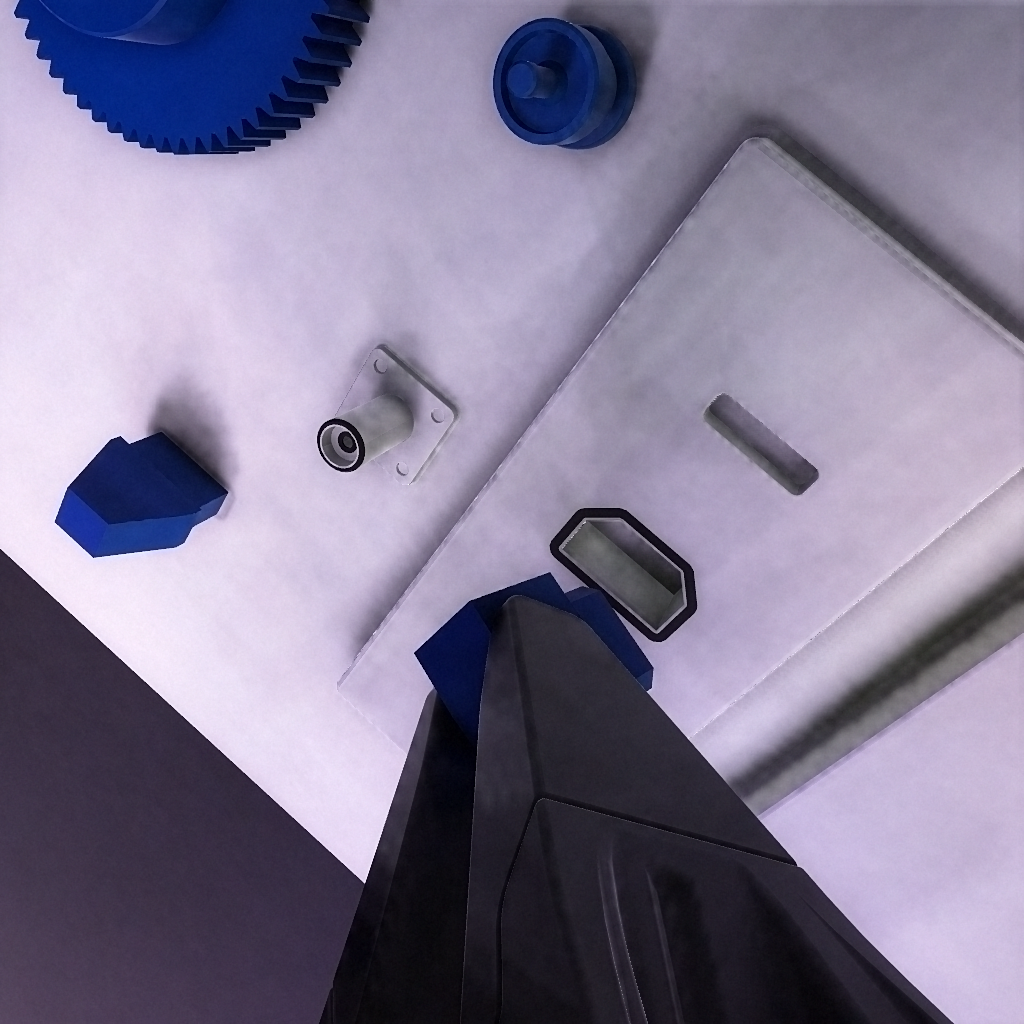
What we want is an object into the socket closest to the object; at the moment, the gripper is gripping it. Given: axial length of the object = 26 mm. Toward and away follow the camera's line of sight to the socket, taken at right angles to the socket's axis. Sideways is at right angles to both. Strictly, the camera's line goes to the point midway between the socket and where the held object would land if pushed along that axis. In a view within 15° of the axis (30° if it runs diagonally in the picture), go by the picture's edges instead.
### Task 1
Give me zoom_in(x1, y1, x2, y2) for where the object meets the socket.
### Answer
zoom_in(440, 470, 740, 770)
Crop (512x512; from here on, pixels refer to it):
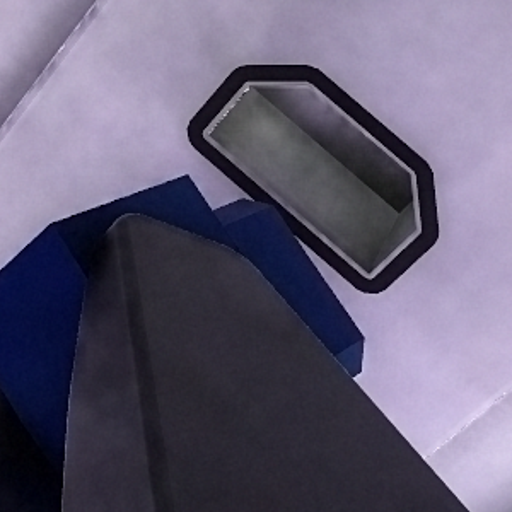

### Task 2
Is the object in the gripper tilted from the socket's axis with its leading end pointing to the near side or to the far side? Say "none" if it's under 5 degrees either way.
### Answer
none

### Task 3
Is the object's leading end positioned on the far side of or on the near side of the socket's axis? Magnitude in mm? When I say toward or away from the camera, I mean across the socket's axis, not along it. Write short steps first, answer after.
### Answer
Leading end at [285, 295], socket at [322, 168]
Gap along the axis ≈ 12.0 mm
Pushed straight in, it lands at [326, 227]
Its miss has a component of 47.7 px to the far side
Scale that way ≈ 9.83 px/mm
Offset = 47.7 / 9.83 = 4.9 mm
=> far side, 4.9 mm
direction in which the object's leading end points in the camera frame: [0.60, -0.15, 0.79]
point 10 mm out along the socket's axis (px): [287, 221]
